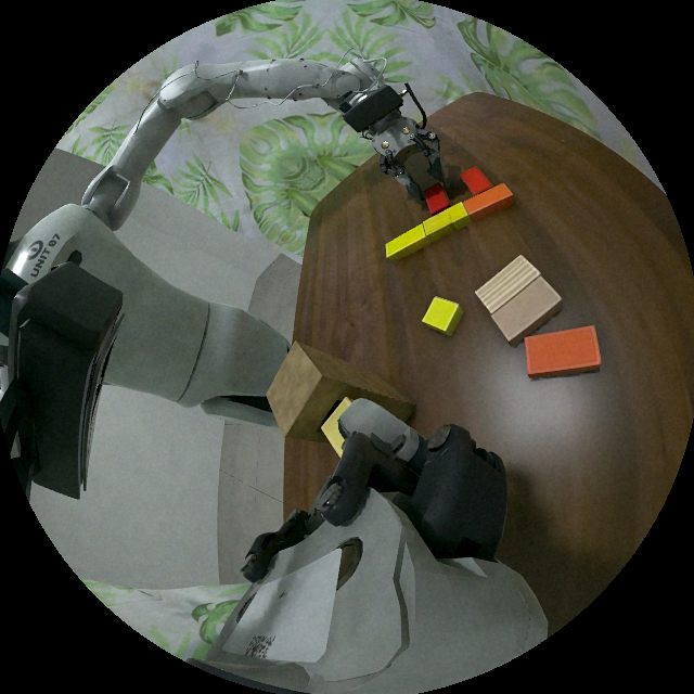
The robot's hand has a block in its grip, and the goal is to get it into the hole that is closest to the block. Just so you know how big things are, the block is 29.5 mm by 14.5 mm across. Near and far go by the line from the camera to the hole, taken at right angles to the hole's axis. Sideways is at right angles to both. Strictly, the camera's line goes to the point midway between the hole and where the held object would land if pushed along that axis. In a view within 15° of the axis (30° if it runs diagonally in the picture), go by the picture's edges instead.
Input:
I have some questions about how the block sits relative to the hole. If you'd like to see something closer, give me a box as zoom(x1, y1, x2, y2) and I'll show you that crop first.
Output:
zoom(290, 340, 400, 450)
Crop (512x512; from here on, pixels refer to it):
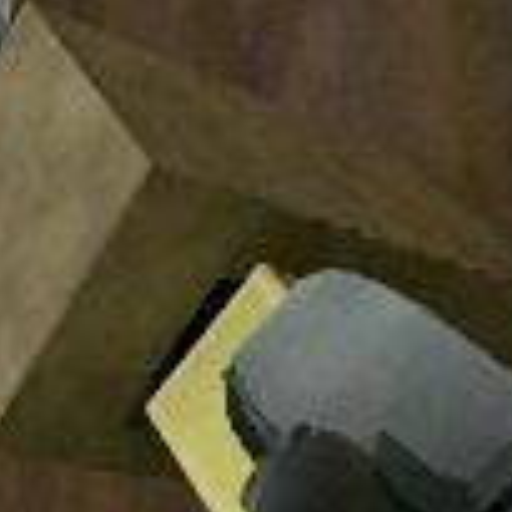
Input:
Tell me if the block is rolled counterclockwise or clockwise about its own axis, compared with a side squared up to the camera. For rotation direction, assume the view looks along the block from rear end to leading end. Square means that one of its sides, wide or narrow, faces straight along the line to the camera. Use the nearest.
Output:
Counterclockwise
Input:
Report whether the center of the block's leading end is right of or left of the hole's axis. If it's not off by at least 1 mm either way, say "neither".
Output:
Right
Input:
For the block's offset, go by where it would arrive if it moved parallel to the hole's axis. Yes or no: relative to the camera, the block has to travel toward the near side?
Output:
No
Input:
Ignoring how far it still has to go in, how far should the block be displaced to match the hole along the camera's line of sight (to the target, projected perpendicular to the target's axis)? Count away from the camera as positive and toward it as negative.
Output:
+2.5 mm
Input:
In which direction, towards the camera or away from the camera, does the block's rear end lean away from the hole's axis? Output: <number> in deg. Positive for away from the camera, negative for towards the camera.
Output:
-1.8
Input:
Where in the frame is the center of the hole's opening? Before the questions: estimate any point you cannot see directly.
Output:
(204, 361)
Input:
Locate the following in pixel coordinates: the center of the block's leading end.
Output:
(231, 348)
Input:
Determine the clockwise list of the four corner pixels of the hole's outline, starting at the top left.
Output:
(218, 275), (290, 294), (192, 437), (119, 426)
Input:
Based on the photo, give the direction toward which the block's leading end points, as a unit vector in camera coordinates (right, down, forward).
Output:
[-0.47, -0.40, 0.78]
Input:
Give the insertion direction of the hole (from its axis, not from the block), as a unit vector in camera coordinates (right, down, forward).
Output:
[-0.48, -0.43, 0.76]
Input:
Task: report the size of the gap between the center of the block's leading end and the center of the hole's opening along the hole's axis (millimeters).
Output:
3.0
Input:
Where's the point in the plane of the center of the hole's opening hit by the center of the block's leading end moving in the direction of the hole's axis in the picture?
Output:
(222, 336)
